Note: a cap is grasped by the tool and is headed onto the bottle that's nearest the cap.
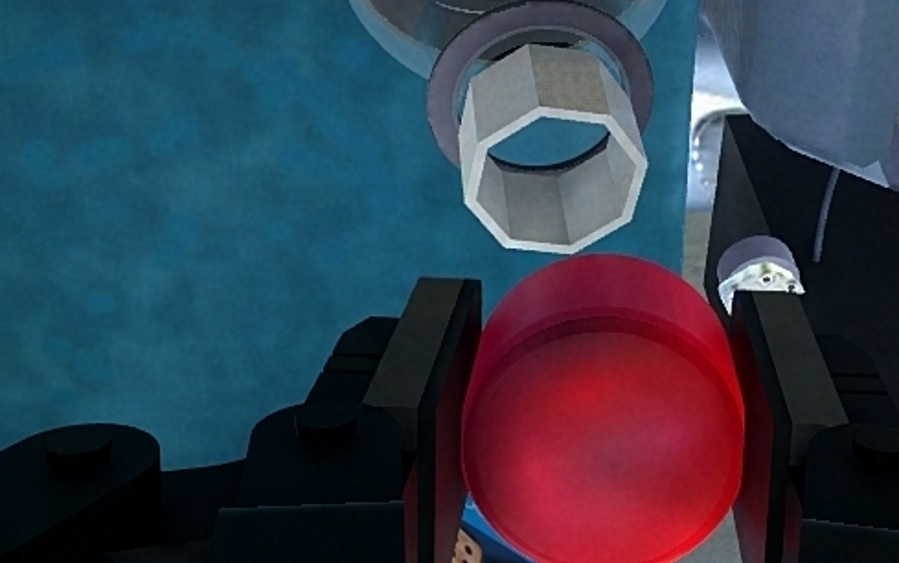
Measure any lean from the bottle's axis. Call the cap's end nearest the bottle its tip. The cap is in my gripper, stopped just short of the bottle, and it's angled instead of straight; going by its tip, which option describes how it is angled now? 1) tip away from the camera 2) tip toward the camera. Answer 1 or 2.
1

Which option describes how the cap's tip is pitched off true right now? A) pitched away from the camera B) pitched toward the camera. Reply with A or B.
A

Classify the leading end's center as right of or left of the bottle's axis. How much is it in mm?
Right, 1 mm

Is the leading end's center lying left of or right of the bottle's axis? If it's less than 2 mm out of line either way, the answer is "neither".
neither

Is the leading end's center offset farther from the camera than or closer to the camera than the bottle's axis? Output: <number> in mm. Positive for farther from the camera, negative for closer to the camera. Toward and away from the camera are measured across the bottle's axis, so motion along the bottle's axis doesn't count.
5

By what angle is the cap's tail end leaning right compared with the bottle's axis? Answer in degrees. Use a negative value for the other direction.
-4

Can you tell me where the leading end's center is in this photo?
(603, 377)

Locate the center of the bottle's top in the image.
(556, 183)

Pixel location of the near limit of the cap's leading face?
(584, 254)

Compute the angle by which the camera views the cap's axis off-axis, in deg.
23 degrees

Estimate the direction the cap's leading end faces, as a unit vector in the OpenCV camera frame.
[0.01, -0.22, 0.98]

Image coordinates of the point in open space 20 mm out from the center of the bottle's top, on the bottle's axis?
(574, 281)
